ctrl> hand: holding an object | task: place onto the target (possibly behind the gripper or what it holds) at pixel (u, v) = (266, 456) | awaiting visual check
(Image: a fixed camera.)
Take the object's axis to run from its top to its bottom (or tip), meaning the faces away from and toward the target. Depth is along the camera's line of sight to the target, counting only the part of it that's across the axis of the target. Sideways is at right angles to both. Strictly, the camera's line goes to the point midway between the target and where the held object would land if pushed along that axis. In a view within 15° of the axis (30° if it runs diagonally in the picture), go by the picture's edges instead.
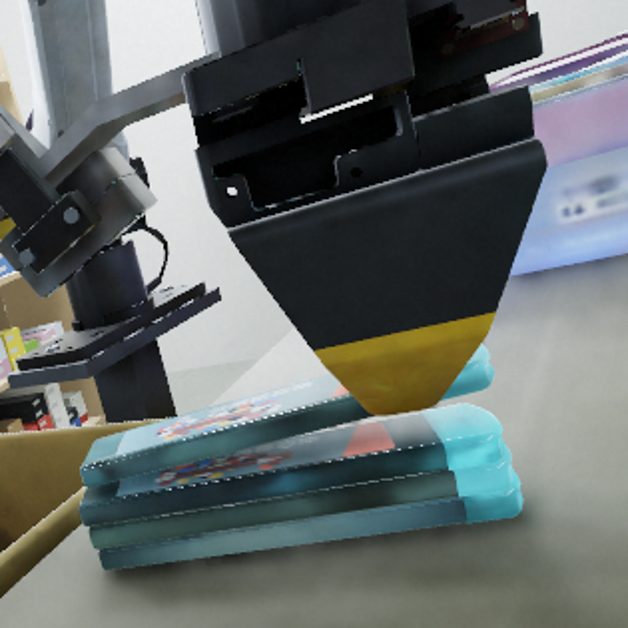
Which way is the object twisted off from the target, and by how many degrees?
Clockwise, 2°
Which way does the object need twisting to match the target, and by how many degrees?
Counterclockwise, 2°
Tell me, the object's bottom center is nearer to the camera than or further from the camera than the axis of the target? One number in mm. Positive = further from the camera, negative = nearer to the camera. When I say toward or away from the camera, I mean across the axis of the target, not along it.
8.1
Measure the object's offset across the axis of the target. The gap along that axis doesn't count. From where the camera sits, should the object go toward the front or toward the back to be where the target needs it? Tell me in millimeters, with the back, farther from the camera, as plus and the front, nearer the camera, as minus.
-8.1 mm
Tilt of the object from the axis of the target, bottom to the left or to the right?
Right
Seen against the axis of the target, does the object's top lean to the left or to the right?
Left
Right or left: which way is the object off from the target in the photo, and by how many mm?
Right, 2.4 mm
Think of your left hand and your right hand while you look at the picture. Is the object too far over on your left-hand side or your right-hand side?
It's too far over on the right-hand side.
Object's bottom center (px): (268, 428)
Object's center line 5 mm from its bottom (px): (263, 414)
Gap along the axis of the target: 5.7 mm
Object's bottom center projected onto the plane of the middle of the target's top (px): (272, 445)
